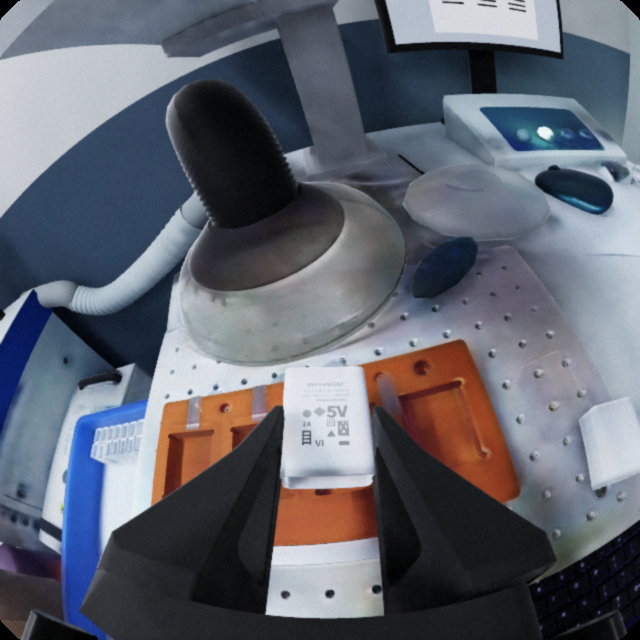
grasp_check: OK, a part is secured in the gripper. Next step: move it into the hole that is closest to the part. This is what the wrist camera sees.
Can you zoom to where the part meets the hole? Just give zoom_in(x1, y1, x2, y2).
zoom_in(240, 390, 440, 590)
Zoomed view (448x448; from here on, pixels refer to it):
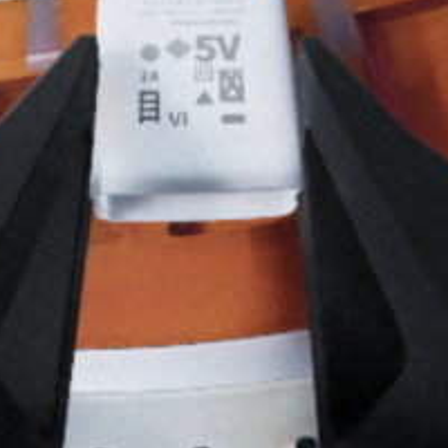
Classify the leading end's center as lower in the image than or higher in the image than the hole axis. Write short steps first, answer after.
Leading end at (191, 106), hole at (239, 130)
Gap along the axis ≈ 30.3 mm
Pushed straight in, it lands at (222, 144)
Its miss has a component of 12.4 px toward the bottom of the picture
Scale that way ≈ 4.02 px/mm
Offset = 12.4 / 4.02 = 3.1 mm
Answer: lower
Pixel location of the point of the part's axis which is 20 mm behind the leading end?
(193, 65)
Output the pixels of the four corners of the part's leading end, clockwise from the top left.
(110, 6), (265, 3), (285, 215), (104, 221)
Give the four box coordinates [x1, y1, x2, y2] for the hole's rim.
[152, 24, 338, 238]
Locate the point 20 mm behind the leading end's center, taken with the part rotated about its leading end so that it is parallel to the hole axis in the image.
(163, 71)
